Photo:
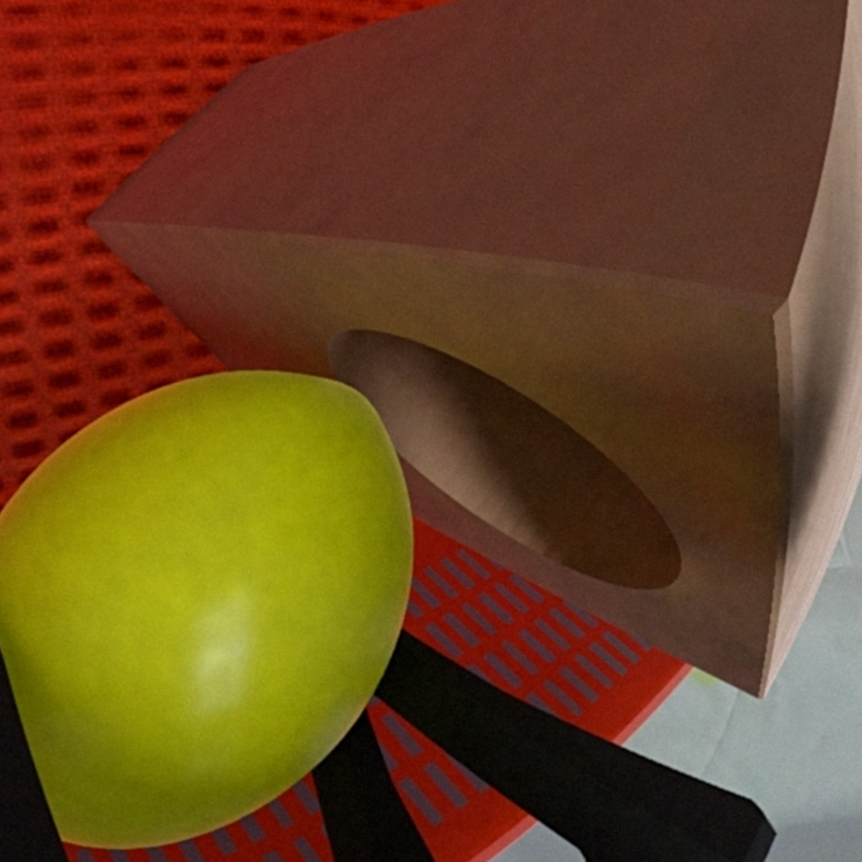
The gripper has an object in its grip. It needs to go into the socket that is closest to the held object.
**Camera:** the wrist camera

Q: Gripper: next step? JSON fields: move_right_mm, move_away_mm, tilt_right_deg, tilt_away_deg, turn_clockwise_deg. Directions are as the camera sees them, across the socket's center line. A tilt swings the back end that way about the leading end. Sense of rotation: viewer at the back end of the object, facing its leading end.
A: {"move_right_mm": 21.6, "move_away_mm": -0.6, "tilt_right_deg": 0, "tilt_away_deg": -1, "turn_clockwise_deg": 0}

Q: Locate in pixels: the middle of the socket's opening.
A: (493, 473)

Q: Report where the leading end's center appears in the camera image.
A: (359, 394)

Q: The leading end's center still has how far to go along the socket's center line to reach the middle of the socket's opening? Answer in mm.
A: 2.2 mm

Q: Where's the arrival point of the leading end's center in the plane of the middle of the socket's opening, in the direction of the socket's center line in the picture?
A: (368, 382)

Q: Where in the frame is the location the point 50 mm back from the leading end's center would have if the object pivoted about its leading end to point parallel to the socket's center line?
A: (126, 671)
